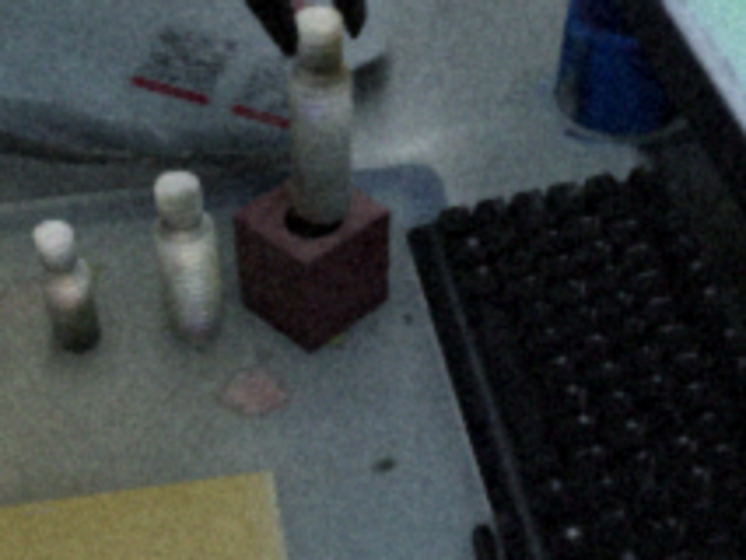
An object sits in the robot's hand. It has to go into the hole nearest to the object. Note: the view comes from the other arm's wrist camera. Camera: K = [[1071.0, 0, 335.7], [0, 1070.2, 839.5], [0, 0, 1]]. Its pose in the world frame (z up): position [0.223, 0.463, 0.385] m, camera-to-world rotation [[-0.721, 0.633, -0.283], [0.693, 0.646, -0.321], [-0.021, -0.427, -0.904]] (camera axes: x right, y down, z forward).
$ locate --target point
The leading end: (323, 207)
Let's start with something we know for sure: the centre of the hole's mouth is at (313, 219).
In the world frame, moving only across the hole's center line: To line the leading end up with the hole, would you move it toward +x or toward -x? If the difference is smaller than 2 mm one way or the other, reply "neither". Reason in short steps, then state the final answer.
Move to the right ≈ -4.9 mm, along [-0.74, 0.67, 0.00]
Move further from the camera ≈ 0.2 mm, along [-0.67, -0.74, 0.00]
x: -4.9 × -0.74 + 0.2 × -0.67 = 3.5 mm
=> +x

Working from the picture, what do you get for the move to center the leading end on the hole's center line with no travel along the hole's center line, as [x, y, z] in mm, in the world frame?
[3.5, -3.4, 0.0]

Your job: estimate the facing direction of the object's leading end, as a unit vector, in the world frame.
[-0.01, -0.02, -1.00]

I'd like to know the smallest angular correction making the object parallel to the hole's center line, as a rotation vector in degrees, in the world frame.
[1, -1, 0]

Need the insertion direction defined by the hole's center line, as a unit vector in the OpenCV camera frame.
[0.02, 0.43, 0.90]

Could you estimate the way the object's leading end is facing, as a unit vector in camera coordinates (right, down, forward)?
[0.02, 0.41, 0.91]

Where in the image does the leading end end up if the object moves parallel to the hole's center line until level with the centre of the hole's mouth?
(323, 219)
